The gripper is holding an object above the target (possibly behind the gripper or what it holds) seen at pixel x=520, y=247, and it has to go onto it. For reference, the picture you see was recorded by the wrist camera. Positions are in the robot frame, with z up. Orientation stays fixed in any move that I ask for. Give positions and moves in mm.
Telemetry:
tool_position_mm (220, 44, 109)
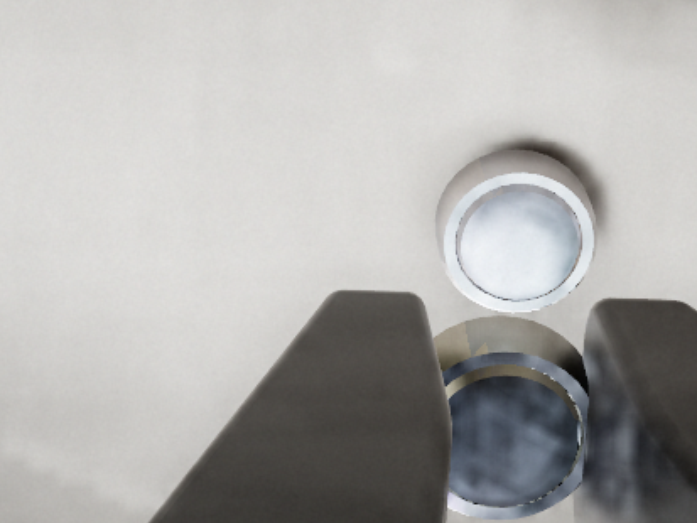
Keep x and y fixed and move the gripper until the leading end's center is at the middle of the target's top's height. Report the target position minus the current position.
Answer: (0, 0, -25)

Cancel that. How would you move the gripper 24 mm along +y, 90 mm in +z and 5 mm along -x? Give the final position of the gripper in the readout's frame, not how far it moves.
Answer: (215, 68, 199)
